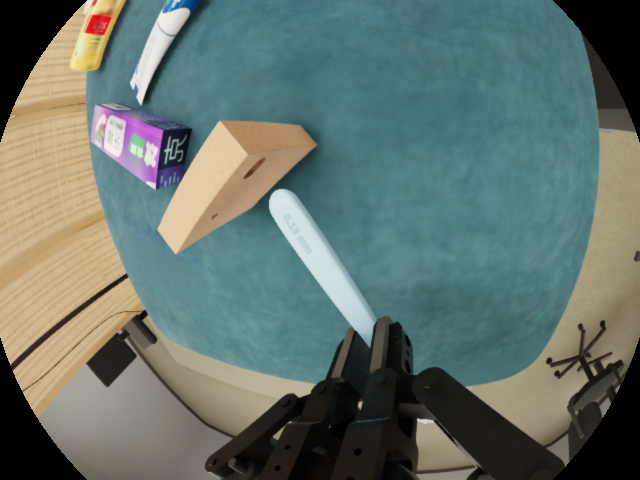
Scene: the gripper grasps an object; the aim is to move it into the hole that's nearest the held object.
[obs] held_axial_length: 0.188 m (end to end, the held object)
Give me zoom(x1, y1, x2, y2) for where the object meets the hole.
zoom(170, 120, 330, 280)
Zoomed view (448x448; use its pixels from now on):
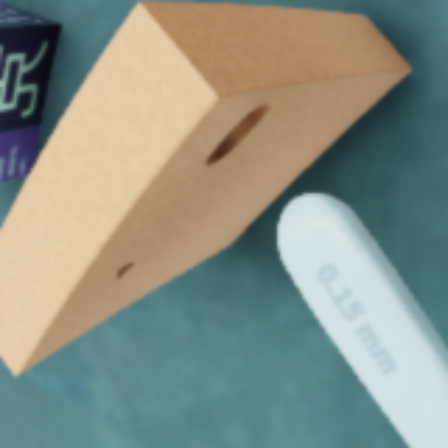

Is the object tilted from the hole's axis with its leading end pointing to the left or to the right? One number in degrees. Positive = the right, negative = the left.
7.0

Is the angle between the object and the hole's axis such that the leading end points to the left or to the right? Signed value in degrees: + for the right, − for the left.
7.0

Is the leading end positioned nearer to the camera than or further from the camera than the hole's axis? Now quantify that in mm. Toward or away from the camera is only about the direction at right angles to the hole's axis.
Nearer, 7 mm
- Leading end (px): [294, 199]
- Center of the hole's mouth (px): [237, 134]
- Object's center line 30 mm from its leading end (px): [394, 353]
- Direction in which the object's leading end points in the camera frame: [-0.54, -0.83, -0.15]
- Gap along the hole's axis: 16 mm
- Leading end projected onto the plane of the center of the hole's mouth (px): [231, 124]
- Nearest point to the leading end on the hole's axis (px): [295, 204]
